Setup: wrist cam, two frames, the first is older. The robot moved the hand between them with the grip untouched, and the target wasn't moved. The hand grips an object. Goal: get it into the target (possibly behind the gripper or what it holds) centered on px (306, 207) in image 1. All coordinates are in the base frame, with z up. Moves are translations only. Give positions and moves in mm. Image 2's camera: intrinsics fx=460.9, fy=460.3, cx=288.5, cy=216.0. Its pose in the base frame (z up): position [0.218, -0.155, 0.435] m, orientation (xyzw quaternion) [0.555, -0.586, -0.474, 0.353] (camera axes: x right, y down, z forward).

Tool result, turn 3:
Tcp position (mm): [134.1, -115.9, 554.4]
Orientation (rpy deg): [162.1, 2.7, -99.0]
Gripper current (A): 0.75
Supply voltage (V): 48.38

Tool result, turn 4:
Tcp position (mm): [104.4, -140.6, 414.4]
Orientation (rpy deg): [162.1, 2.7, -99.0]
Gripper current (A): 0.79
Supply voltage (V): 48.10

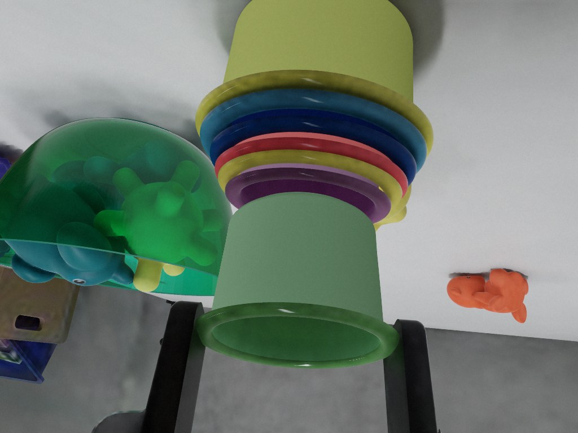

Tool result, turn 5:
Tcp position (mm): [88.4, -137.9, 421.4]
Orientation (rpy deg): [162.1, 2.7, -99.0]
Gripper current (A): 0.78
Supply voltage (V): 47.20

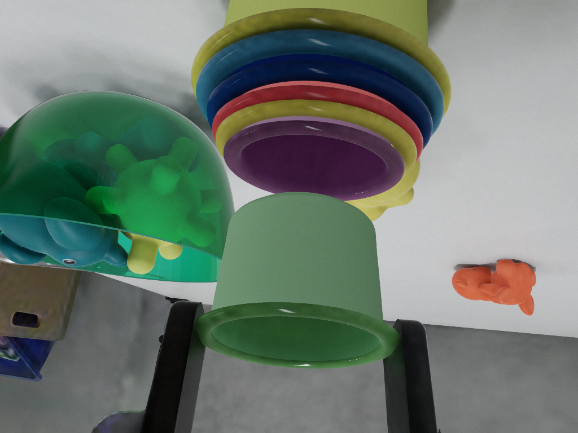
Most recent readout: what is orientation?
[162.1, 2.7, -99.0]

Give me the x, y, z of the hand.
[88.4, -137.9, 421.4]

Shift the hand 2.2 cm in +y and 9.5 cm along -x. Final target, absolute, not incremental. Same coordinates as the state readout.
[-6.6, -115.9, 421.4]
